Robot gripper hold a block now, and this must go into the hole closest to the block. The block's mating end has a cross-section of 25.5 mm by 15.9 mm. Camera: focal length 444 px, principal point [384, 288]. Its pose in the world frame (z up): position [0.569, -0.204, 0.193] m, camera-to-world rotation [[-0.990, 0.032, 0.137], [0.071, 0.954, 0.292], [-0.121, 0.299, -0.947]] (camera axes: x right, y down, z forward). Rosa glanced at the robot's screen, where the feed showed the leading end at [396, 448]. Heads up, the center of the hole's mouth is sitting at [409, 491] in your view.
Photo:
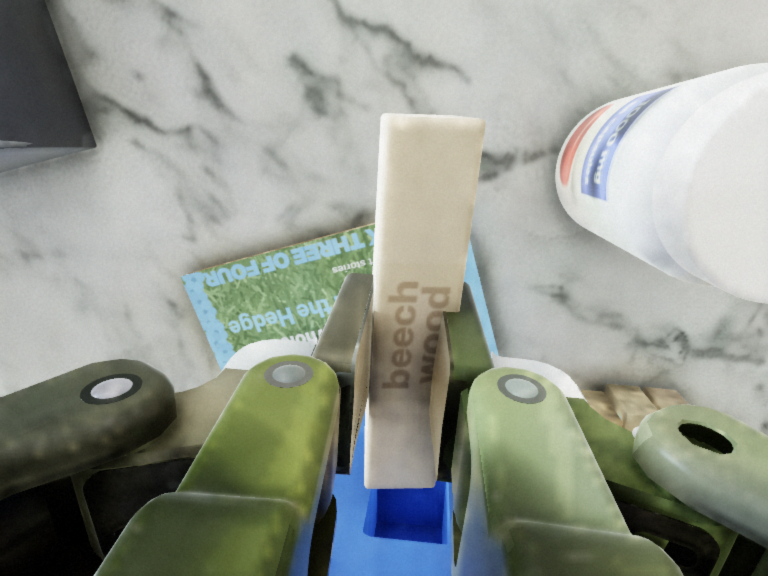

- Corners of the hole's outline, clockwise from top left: [378, 450], [447, 456], [450, 545], [361, 535]
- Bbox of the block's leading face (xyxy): [364, 414, 435, 490]
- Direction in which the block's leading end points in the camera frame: [-0.03, 0.92, 0.38]
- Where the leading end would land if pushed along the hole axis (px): [394, 490]
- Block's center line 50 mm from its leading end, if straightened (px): [404, 242]

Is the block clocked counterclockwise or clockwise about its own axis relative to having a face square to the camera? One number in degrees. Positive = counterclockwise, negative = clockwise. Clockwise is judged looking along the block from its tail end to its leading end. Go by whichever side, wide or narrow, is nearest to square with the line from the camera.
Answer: 5.5

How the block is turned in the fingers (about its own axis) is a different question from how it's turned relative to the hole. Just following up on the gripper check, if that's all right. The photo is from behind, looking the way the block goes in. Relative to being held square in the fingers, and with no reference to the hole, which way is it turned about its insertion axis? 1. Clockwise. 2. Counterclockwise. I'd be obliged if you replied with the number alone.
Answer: 2

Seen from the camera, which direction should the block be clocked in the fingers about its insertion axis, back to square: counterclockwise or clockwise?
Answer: clockwise

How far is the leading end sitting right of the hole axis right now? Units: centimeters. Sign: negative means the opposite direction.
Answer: -0.4

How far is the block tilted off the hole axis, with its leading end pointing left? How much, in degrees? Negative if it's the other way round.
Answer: 0.7

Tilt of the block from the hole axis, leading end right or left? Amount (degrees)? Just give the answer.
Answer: Left, 0.7°

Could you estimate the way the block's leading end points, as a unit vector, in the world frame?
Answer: [0.11, 0.99, -0.08]

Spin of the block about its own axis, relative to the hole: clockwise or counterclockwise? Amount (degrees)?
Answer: Counterclockwise, 8.6°

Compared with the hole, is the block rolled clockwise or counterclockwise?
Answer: Counterclockwise

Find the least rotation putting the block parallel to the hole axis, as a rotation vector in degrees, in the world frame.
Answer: [5, 0, 1]

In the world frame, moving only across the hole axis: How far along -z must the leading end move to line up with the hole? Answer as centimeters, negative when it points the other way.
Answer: 0.0

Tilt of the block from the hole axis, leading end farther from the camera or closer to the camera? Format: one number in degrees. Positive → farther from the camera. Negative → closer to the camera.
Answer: 4.6

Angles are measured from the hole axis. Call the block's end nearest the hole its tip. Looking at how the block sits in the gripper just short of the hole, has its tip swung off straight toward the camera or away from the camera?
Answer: Its tip has swung 4.6° away from the camera.
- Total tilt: 4.6°
